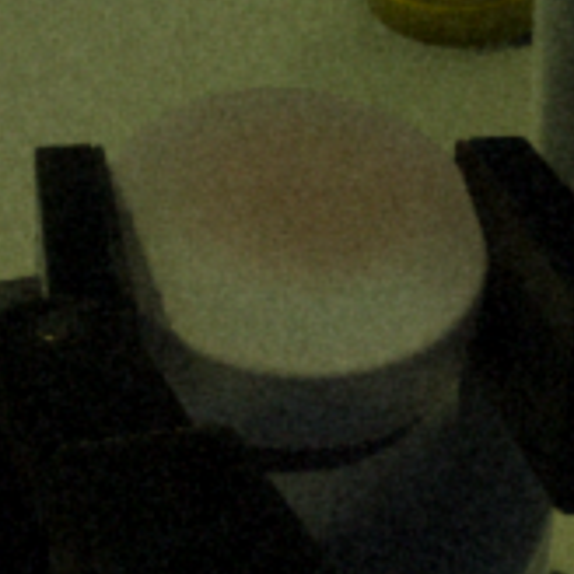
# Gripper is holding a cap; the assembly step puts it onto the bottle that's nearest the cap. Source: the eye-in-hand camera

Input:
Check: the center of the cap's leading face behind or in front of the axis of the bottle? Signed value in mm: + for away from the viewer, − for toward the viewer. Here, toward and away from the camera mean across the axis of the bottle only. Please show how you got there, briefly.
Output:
Bottom at (280, 293), bottle at (290, 328)
Gap along the axis ≈ 6.8 mm
Pushed straight on, it lands at (286, 327)
Its miss has a component of 0.9 px away from the viewer
Scale that way ≈ 7.84 px/mm
Offset = 0.9 / 7.84 = 0.1 mm
Answer: 0.1

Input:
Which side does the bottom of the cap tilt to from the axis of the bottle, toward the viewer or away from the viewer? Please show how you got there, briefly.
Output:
If it were straight, the cap would be seen about 34° from end-on
It's seen about 40° from end-on
Its rear end leans 40 - 34 = 6° away from the viewer, so its bottom points toward the viewer
Answer: Toward

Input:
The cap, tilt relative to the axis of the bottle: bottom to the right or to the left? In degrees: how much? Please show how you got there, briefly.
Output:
Bottom at (280, 293)
10 mm back along its center line: (288, 230)
If it were straight, that would be at (270, 239)
The difference has a component of 19.3 px to the right
At about 9.95 px/mm, that's 19.3 / 9.95 = 1.9 mm
Its rear end leans asin(1.9 / 10) = 11° that way, so its bottom points to the left
Answer: 11° left

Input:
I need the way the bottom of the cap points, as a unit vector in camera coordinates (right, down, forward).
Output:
[0.04, 0.74, 0.68]

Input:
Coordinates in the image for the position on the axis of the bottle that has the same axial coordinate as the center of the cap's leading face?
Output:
(284, 293)
